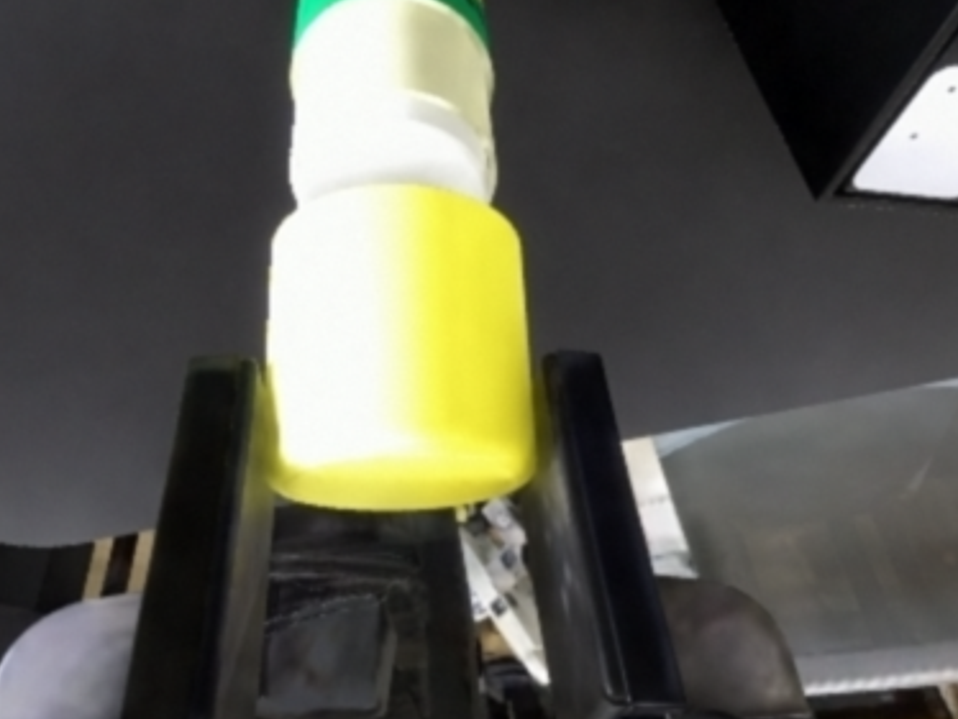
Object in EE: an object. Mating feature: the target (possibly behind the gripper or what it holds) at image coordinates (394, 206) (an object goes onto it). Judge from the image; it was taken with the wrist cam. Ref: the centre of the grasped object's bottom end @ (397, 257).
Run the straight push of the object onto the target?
Not yet. Swing the object's tail end 13.9 degrees toward the viewer, pivoting on its leading end. Shift the object 3 mm toward the viewer. Then push it straight on.
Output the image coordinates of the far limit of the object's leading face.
(398, 312)
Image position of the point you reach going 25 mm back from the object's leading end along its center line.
(400, 449)
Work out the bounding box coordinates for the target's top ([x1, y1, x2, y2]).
[295, 122, 492, 274]
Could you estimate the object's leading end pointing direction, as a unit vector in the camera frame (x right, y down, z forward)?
[-0.04, -0.93, 0.36]
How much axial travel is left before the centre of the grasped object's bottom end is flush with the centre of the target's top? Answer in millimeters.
6 mm
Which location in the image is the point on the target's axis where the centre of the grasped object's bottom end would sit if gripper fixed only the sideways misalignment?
(395, 241)
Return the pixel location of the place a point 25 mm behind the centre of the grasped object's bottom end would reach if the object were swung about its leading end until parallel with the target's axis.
(400, 427)
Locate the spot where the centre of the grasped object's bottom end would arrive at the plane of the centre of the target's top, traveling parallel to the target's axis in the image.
(397, 222)
